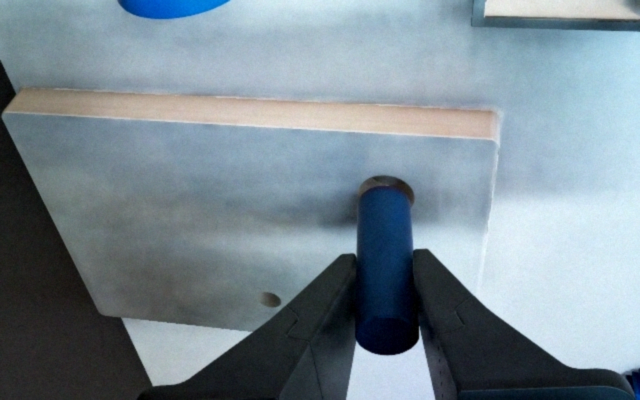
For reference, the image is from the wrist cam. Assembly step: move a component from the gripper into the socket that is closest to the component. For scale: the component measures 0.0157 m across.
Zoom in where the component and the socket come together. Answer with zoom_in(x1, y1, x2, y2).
zoom_in(220, 140, 470, 390)
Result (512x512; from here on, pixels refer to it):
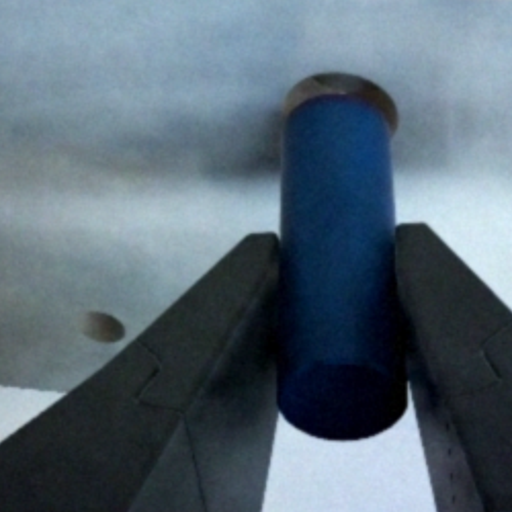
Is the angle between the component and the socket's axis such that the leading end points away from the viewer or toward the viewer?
Away
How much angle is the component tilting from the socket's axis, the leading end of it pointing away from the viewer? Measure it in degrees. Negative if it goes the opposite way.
5
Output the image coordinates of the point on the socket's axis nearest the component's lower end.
[337, 130]
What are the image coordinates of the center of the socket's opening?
[339, 115]
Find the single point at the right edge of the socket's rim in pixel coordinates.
[397, 124]
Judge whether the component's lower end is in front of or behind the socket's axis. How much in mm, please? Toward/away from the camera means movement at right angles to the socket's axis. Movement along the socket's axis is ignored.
Behind, 0.5 mm
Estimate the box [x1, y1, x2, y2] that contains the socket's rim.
[283, 73, 397, 155]
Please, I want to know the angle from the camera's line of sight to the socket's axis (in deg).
45°
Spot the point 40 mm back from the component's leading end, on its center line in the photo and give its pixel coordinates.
[340, 345]
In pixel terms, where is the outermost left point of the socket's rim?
[282, 106]
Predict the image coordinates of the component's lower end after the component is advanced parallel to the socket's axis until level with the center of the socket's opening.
[337, 117]
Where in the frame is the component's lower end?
[335, 132]
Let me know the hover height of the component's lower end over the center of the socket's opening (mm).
3.1 mm
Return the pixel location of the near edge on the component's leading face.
[341, 91]
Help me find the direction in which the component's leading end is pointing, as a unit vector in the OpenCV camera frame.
[0.05, -0.65, 0.75]
